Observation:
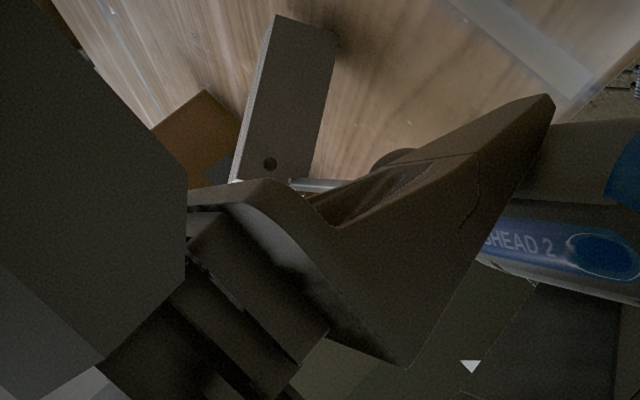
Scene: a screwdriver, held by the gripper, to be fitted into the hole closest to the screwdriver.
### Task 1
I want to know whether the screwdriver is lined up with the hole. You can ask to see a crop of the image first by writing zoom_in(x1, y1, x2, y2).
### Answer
zoom_in(220, 120, 320, 220)
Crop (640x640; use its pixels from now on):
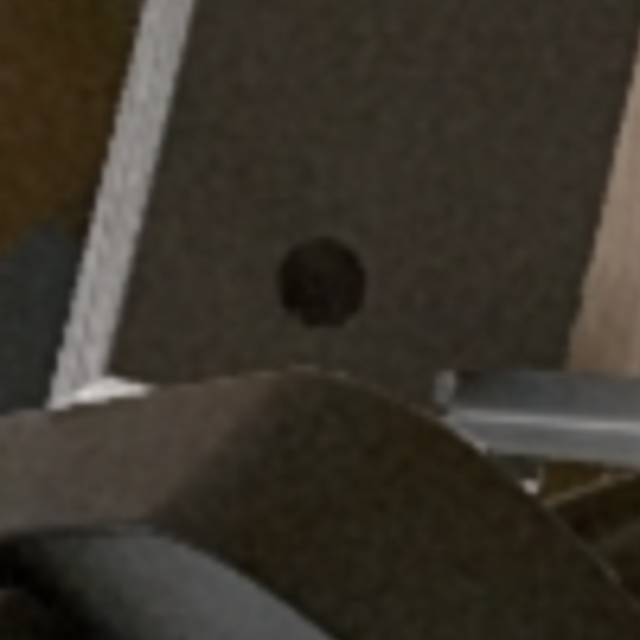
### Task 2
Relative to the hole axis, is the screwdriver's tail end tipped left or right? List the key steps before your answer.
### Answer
Leading end at (438, 405)
30 mm back along its center line: (582, 417)
If it were straight, that would be at (532, 375)
The difference has a component of 51.5 px right
At about 14.33 px/mm, that's 51.5 / 14.33 = 3.6 mm
Its tail end leans asin(3.6 / 30) = 7° that way, so its leading end points left
Final answer: right
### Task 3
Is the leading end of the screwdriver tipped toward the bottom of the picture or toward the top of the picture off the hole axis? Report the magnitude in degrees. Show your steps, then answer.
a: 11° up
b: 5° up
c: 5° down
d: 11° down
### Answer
Leading end at (438, 405)
30 mm back along its center line: (582, 417)
If it were straight, that would be at (532, 375)
The difference has a component of 40.8 px toward the bottom of the picture
At about 14.74 px/mm, that's 40.8 / 14.74 = 2.8 mm
Its tail end leans asin(2.8 / 30) = 5° that way, so its leading end points toward the top of the picture
Final answer: b
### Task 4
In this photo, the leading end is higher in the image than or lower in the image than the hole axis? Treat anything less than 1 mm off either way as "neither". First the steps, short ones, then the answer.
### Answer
Leading end at (438, 405), hole at (321, 283)
Gap along the axis ≈ 5.1 mm
Pushed straight in, it lands at (424, 410)
Its miss has a component of 124.7 px toward the bottom of the picture
Scale that way ≈ 13.07 px/mm
Offset = 124.7 / 13.07 = 9.5 mm
Final answer: lower
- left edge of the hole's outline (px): (275, 281)
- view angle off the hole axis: 12°
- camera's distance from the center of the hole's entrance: 28.8 cm
